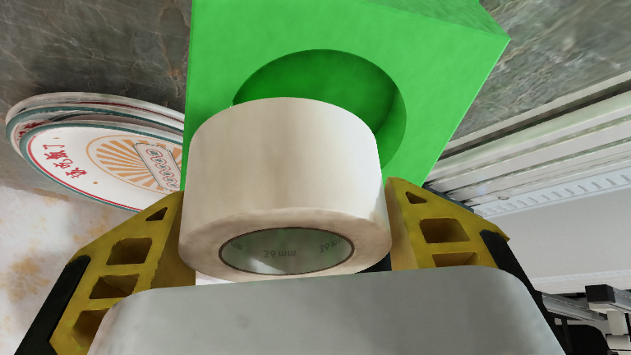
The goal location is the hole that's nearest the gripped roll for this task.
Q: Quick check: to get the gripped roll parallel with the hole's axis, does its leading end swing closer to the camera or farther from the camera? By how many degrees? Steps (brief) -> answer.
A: Leading end at (284, 158)
30 mm back along its center line: (286, 235)
If it were straight, that would be at (285, 221)
The difference has a component of 17.0 px farther from the camera
At about 2.04 px/mm, that's 17.0 / 2.04 = 8.3 mm
Its rear end leans asin(8.3 / 30) = 16° that way, so its leading end points closer to the camera
=> 16 deg farther
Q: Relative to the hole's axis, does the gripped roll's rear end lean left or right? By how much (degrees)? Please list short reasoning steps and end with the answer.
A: Leading end at (284, 158)
30 mm back along its center line: (286, 235)
If it were straight, that would be at (285, 221)
The difference has a component of 0.8 px left
At about 3.16 px/mm, that's 0.8 / 3.16 = 0.3 mm
Its rear end leans asin(0.3 / 30) = 1° that way, so its leading end points right
=> 1 deg left
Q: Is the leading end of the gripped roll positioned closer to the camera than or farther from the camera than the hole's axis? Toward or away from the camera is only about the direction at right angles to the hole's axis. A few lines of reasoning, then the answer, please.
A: Leading end at (284, 158), hole at (317, 132)
Gap along the axis ≈ 11.3 mm
Pushed straight in, it lands at (284, 138)
Its miss has a component of 4.5 px farther from the camera
Scale that way ≈ 2.1 px/mm
Offset = 4.5 / 2.1 = 2.1 mm
=> farther
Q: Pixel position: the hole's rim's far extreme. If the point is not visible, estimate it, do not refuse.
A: (319, 194)
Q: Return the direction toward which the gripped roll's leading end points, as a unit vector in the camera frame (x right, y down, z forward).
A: [-0.06, -0.86, 0.51]
